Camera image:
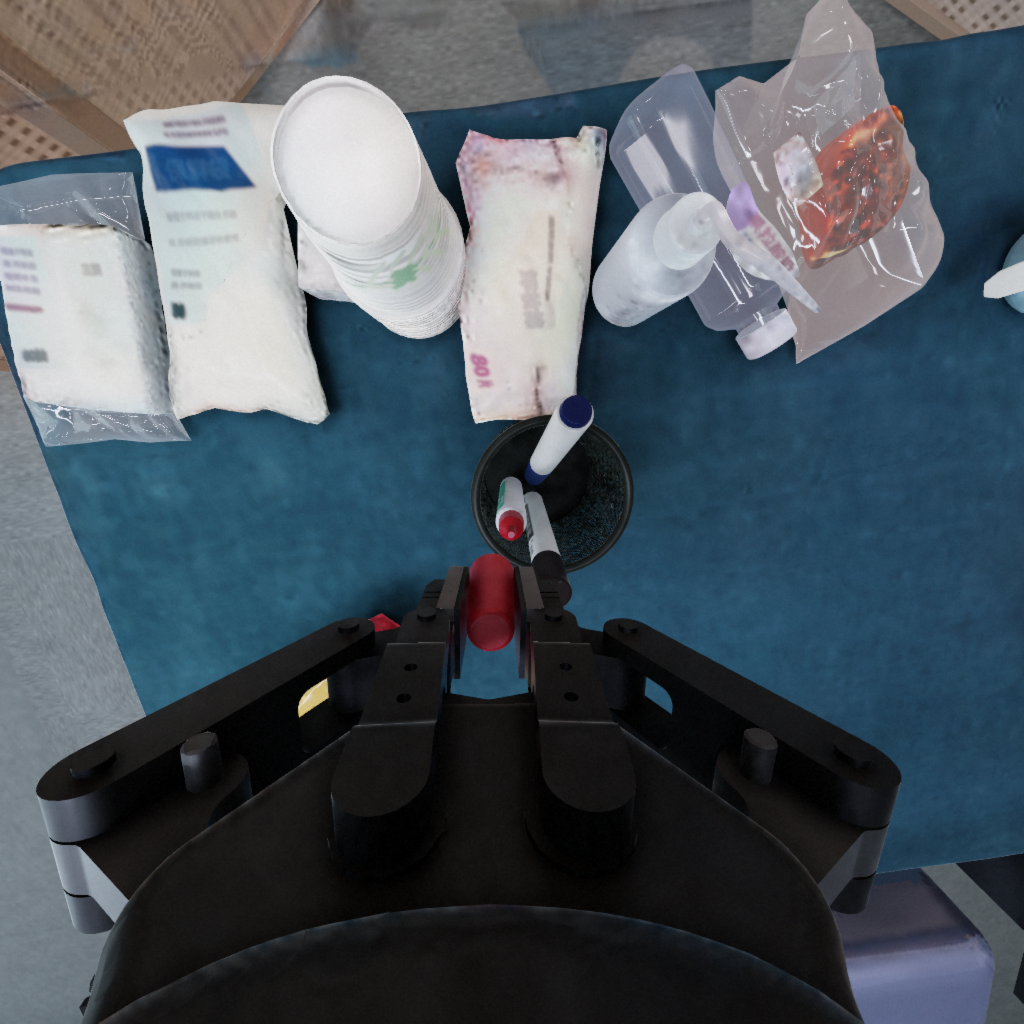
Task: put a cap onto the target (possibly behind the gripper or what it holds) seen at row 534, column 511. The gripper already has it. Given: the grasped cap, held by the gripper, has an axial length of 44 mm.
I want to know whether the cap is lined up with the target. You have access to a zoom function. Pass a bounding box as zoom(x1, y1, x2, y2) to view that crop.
zoom(440, 480, 540, 580)
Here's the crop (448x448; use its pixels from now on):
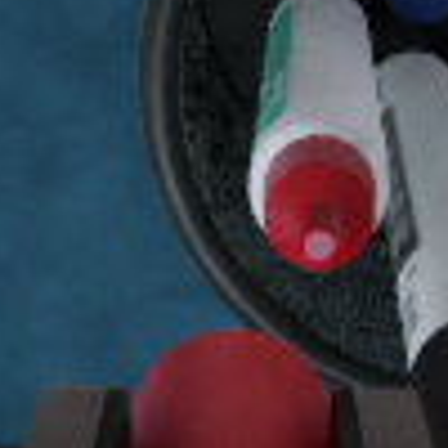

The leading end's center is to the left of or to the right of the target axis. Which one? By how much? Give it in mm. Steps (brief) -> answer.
Leading end at (231, 421), target at (319, 246)
Gap along the axis ≈ 33.0 mm
Pushed straight on, it lands at (233, 303)
Its miss has a component of 88.9 px left
Scale that way ≈ 9.56 px/mm
Offset = 88.9 / 9.56 = 9.3 mm
=> left, 9.3 mm

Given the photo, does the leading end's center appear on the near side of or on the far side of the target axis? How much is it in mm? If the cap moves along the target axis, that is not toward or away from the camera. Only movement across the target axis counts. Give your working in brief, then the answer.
Leading end at (231, 421), target at (319, 246)
Gap along the axis ≈ 33.0 mm
Pushed straight on, it lands at (233, 303)
Its miss has a component of 53.1 px to the far side
Scale that way ≈ 9.14 px/mm
Offset = 53.1 / 9.14 = 5.8 mm
=> far side, 5.8 mm

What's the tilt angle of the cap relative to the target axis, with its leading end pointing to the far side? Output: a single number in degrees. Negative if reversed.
-1

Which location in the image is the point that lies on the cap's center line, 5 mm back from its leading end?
(231, 444)

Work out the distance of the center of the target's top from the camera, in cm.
20.2 cm

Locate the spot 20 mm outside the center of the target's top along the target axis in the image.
(327, 306)
